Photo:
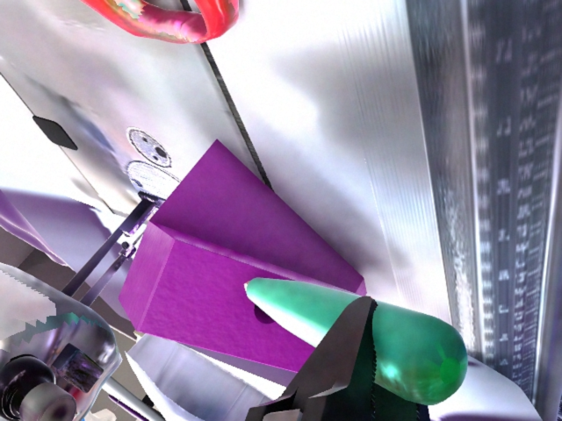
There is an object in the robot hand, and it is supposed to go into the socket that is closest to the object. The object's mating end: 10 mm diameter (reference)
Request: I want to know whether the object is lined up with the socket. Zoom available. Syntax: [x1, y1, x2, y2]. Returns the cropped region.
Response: [170, 190, 320, 340]
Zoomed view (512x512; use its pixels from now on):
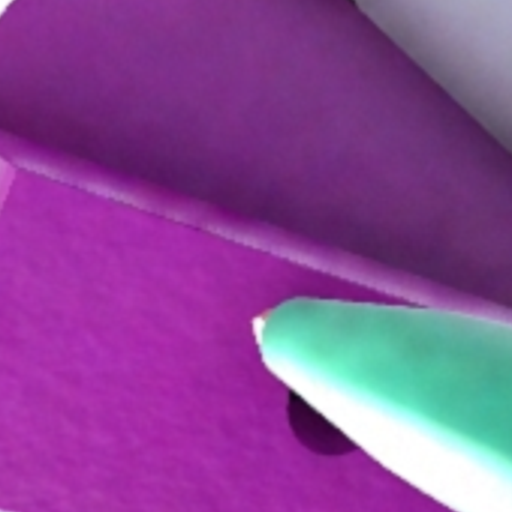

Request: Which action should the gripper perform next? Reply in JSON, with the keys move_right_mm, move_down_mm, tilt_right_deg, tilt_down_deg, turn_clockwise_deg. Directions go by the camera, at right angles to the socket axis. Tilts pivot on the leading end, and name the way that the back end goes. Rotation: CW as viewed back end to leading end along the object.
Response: {"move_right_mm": 9.8, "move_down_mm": 10.4, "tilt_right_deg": -4, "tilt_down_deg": 4, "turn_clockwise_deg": 0}
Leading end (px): x=257, y=322
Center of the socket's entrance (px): x=339, y=402
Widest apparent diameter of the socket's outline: 112 px
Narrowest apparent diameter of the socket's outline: 97 px
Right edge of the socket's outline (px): x=389, y=395
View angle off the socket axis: 29°
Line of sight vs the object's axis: 27°
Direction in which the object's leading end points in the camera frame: [-0.47, -0.06, 0.88]
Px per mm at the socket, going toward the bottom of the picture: 9.2
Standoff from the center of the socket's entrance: 2.3 mm
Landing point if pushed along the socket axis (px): x=249, y=316
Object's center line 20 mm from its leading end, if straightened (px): x=336, y=376
